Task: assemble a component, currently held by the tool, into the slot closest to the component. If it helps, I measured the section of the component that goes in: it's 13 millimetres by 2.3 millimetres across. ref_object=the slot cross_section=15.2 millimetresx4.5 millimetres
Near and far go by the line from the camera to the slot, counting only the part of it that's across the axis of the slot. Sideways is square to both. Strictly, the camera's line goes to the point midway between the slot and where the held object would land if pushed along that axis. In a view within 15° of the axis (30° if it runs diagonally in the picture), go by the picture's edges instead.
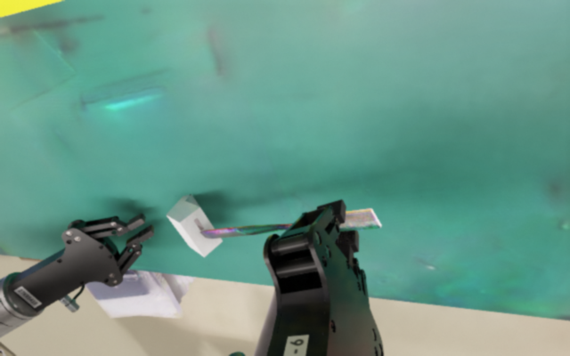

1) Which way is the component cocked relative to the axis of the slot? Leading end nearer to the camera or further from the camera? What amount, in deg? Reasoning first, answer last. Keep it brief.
Leading end at [203, 234]
50 mm back along its center line: [236, 231]
If it were straight, that would be at [226, 247]
The difference has a component of 2.4 px further from the camera
At about 0.92 px/mm, that's 2.4 / 0.92 = 2.6 mm
Its back end leans asin(2.6 / 50) = 3° that way, so its leading end points nearer to the camera
Answer: nearer, 3°
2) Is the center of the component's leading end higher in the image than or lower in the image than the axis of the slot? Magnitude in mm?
lower, 6.9 mm
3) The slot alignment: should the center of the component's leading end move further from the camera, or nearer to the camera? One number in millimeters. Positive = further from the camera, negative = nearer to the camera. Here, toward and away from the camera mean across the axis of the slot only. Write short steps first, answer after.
Leading end at [203, 234], slot at [199, 224]
Gap along the axis ≈ 5.1 mm
Pushed straight in, it lands at [201, 233]
Its miss has a component of 6.8 px further from the camera
Scale that way ≈ 0.87 px/mm
Offset = 6.8 / 0.87 = 7.8 mm
Answer: -7.8
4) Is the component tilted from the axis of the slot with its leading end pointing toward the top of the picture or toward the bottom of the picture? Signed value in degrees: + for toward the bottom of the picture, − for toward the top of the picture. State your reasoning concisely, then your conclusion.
Leading end at [203, 234]
50 mm back along its center line: [236, 231]
If it were straight, that would be at [226, 247]
The difference has a component of 19.0 px toward the top of the picture
At about 1.14 px/mm, that's 19.0 / 1.14 = 16.7 mm
Its back end leans asin(16.7 / 50) = 20° that way, so its leading end points toward the bottom of the picture
Answer: 20
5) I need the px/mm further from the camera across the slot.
0.9
